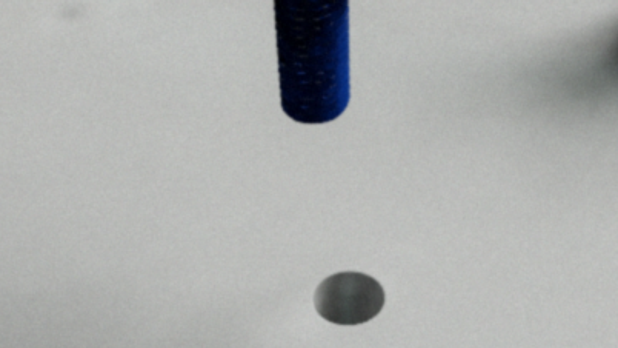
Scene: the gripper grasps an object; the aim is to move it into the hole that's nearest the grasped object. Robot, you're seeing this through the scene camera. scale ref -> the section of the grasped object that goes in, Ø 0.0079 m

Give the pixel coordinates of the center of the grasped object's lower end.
(315, 102)

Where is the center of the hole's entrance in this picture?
(348, 297)

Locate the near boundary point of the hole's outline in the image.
(349, 324)

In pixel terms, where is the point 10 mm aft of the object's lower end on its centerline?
(312, 36)

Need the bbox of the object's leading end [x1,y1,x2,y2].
[281, 78, 350, 127]

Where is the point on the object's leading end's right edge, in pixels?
(350, 100)

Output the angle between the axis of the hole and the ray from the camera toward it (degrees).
42°

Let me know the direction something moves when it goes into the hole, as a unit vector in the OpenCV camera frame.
[0.09, 0.65, 0.76]

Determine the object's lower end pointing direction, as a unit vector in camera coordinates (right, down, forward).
[0.08, 0.58, 0.81]

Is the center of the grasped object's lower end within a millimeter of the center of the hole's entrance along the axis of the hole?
No

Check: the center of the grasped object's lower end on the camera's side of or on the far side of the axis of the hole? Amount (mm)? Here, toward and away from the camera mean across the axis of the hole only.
Far side, 6.0 mm

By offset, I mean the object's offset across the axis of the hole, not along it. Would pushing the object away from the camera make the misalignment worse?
Yes

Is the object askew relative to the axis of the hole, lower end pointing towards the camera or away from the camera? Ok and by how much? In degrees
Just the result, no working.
Away, 5°

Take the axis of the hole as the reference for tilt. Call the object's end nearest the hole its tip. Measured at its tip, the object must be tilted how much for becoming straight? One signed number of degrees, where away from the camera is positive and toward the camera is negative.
-5°
